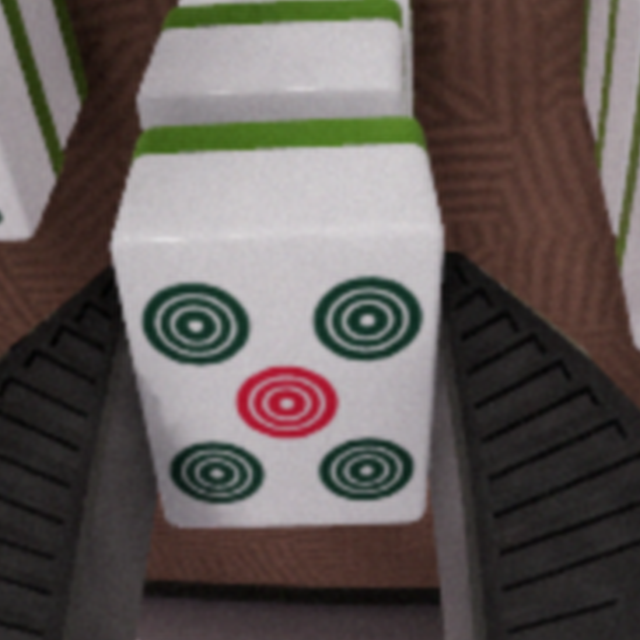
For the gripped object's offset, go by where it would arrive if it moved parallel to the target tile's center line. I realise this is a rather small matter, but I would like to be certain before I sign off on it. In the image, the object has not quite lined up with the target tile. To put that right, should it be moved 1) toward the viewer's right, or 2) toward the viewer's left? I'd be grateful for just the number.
2

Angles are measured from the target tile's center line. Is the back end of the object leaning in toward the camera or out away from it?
toward

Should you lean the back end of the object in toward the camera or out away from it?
away

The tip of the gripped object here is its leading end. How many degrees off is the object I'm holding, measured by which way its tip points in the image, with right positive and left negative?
-4.0°

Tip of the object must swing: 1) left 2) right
2

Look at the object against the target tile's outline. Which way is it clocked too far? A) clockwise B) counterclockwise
A

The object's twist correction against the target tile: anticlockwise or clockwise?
The twist correction is anticlockwise.

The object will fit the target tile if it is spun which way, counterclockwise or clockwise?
counterclockwise
